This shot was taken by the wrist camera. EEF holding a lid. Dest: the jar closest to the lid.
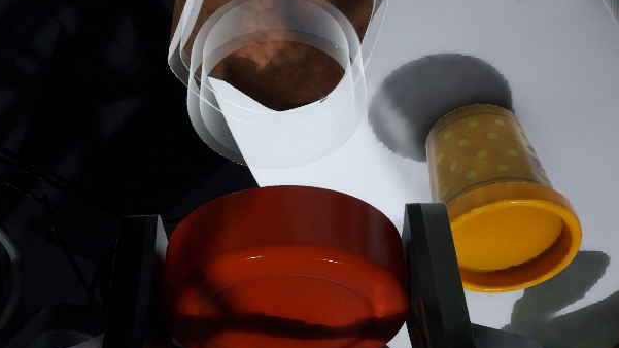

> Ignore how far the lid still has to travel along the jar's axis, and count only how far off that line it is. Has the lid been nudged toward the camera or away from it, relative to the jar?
Away from it

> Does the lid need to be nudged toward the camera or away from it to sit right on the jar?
Toward it
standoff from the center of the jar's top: 3.51 cm
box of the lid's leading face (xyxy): [166, 183, 402, 315]
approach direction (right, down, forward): [0.01, -0.71, 0.70]
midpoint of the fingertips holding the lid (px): (282, 228)
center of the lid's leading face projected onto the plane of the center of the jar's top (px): (279, 133)
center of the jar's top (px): (277, 105)
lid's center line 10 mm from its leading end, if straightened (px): (285, 300)
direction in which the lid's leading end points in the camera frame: [0.00, -0.79, 0.62]

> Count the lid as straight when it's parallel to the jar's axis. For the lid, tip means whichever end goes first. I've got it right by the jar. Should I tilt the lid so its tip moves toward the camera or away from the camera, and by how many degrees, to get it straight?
Tip away from the camera, 7°
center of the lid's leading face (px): (283, 257)
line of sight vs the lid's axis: 57°

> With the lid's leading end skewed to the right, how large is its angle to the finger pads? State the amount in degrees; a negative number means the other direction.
0
